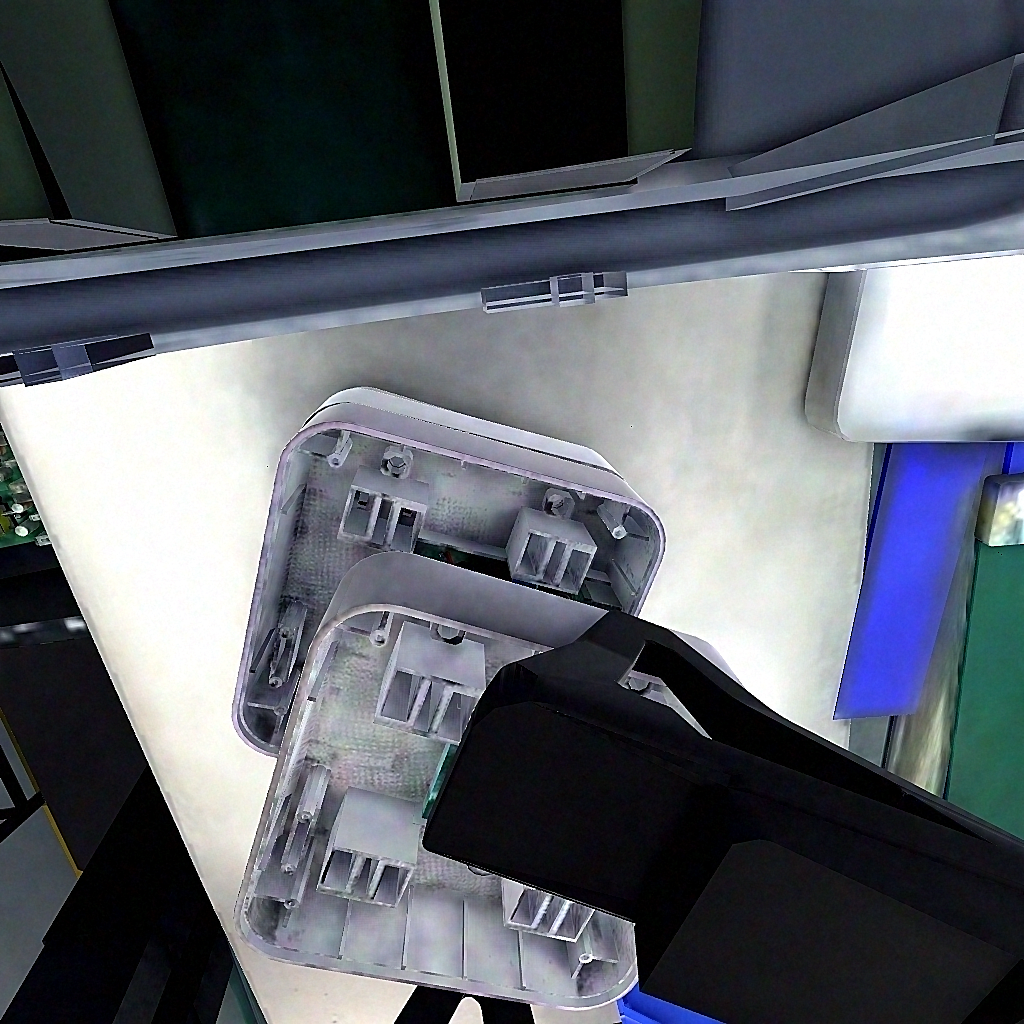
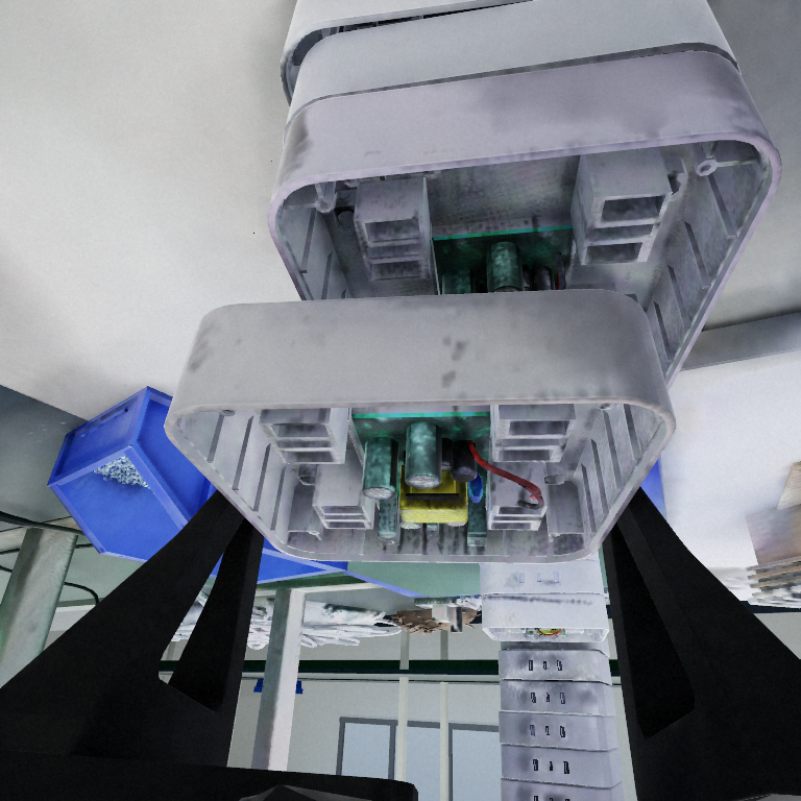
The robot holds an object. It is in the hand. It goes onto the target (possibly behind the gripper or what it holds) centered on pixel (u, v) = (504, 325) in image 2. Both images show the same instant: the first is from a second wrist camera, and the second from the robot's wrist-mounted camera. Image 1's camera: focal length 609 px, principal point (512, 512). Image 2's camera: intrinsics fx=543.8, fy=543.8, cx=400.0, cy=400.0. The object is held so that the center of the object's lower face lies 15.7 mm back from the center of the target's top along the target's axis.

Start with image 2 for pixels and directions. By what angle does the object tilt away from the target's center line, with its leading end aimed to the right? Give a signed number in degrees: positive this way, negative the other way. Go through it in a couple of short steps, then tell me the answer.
Leading end at (424, 418)
20 mm back along its center line: (422, 490)
If it were straight, that would be at (422, 492)
The difference has a component of 0.0 px to the left
At about 4.12 px/mm, that's 0.0 / 4.12 = 0.0 mm
Its rear end leans asin(0.0 / 20) = 0° that way
Final answer: 0
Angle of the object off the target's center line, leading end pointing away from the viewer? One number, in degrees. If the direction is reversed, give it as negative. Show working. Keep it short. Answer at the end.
Leading end at (424, 418)
20 mm back along its center line: (422, 490)
If it were straight, that would be at (422, 492)
The difference has a component of 1.4 px toward the viewer
At about 1.46 px/mm, that's 1.4 / 1.46 = 1.0 mm
Its rear end leans asin(1.0 / 20) = 3° that way, so its leading end points away from the viewer
Final answer: 3
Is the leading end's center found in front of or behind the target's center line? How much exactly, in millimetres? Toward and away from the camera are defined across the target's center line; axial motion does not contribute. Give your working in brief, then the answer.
Image 2: leading end at (424, 418), target at (504, 325)
Image 1: leading end at (492, 756), target at (445, 635)
Let g be the gap along the axis, d the offset away from image 2's camera, and s the offset to the right in image 2
s ≈ -20.6 mm
In image 2 it looks 22.2 mm out along the axis: 0.8 g + 0.6 d + 0.06 s = 22.2
In image 1 it looks 10.7 mm across the axis (right is positive): 0.95 d + 0.32 s = 10.7
Solving: g = 15.6 mm, d = 18.2 mm
Final answer: 18.2 mm behind
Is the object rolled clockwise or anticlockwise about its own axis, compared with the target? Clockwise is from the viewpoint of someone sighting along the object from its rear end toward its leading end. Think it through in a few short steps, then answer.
Across its leading end, its midline runs from (252, 421) to (608, 416)
Matched to the target, that would run from (255, 425) to (610, 411)
So it's rolled about 3° clockwise
Final answer: Clockwise
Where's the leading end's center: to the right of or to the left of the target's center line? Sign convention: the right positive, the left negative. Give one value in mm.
-20.6
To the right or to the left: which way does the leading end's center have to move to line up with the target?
Right
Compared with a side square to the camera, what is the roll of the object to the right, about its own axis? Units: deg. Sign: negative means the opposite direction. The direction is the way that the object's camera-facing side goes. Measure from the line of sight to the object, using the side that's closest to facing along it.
-5
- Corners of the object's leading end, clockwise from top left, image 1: (353, 534), (744, 649), (595, 922), (258, 856)
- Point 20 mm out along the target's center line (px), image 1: (446, 683)
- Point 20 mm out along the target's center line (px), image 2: (509, 397)
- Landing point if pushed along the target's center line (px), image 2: (425, 368)
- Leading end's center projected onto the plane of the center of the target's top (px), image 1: (487, 714)
